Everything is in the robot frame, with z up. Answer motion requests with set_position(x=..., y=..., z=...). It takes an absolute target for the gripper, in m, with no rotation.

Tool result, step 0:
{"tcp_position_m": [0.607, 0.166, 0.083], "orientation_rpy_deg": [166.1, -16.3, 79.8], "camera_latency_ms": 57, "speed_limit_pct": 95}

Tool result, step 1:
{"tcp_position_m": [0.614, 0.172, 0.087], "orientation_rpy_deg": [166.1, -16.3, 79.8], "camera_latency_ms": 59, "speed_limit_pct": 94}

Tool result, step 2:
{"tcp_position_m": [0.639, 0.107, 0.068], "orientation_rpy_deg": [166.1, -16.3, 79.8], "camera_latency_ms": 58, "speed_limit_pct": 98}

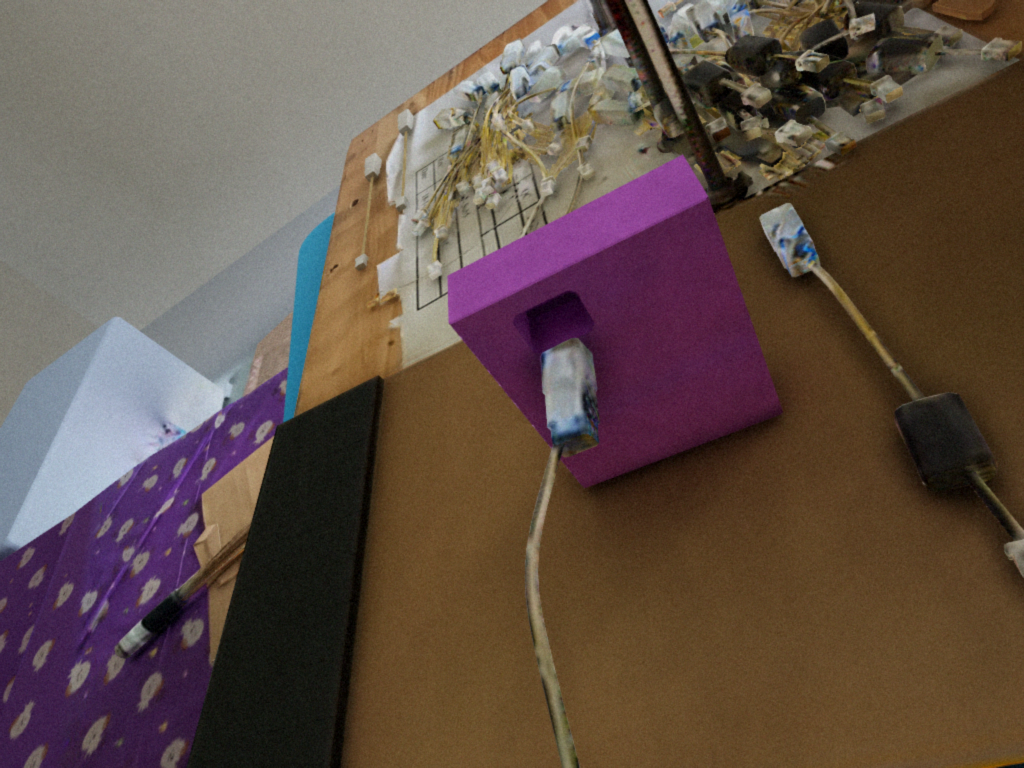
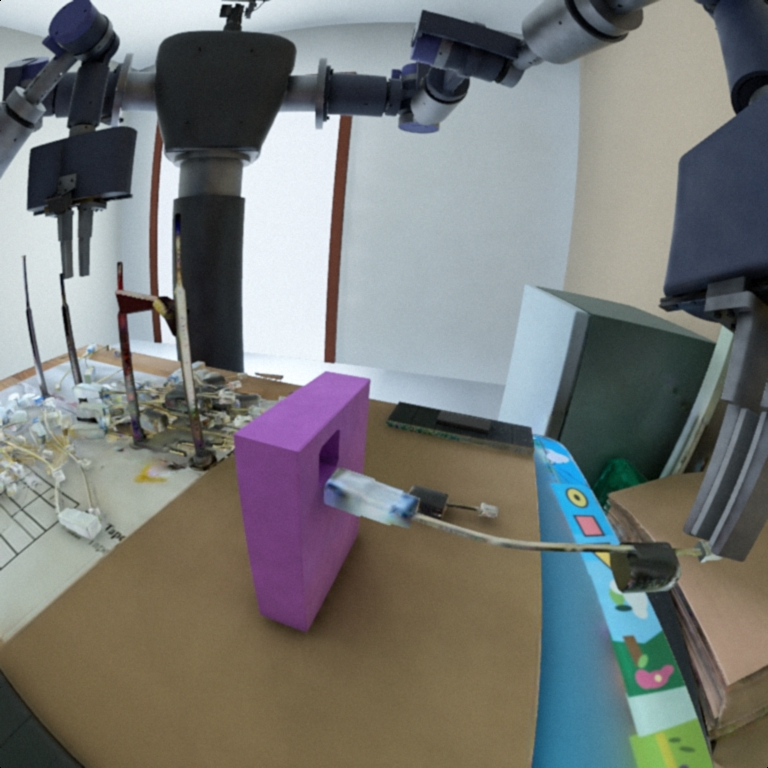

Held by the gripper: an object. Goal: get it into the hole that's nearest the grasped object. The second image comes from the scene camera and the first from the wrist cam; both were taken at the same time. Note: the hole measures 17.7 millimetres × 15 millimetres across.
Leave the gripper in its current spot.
set_position(x=0.639, y=0.107, z=0.068)
